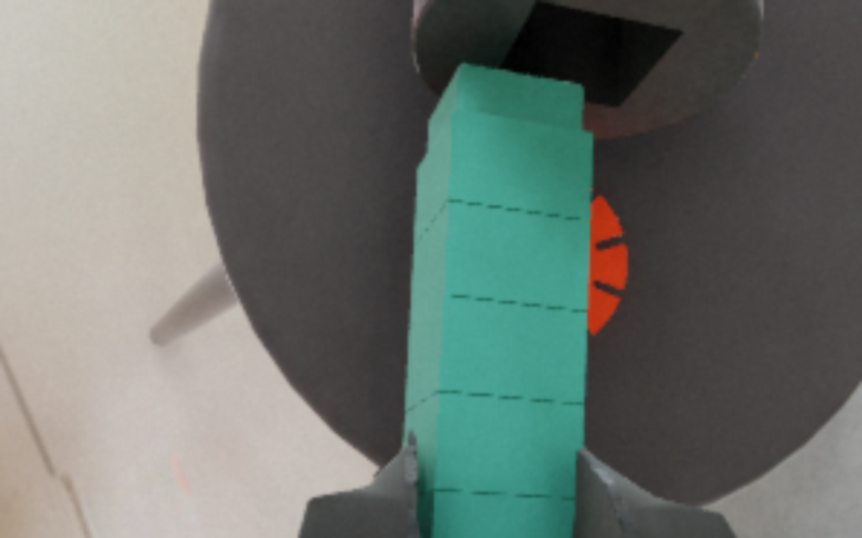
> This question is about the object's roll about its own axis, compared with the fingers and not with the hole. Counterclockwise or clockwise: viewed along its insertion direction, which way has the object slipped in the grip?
It has slipped clockwise in the grip.
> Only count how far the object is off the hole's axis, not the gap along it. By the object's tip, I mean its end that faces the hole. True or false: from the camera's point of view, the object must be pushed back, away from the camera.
False
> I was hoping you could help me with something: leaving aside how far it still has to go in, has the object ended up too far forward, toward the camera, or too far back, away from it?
back
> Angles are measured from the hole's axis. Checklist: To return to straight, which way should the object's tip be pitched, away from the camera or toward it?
The tip should be pitched 2° away from the camera.
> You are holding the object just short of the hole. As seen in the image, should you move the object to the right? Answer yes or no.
Yes
